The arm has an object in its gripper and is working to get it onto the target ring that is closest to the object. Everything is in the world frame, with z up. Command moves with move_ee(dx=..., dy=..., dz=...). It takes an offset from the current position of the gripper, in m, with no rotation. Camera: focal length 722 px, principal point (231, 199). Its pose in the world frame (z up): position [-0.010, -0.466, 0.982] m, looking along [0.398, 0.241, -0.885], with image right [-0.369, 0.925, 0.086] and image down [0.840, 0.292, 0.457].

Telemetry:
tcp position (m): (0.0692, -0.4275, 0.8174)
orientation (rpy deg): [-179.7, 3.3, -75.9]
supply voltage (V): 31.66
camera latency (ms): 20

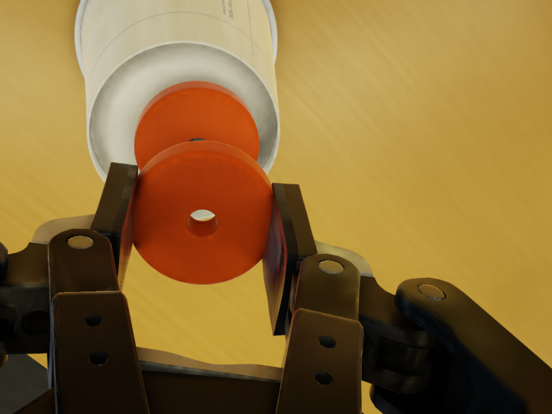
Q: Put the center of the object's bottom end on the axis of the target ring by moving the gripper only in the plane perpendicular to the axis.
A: move_ee(dx=-0.0018, dy=-0.0007, dz=0.0000)
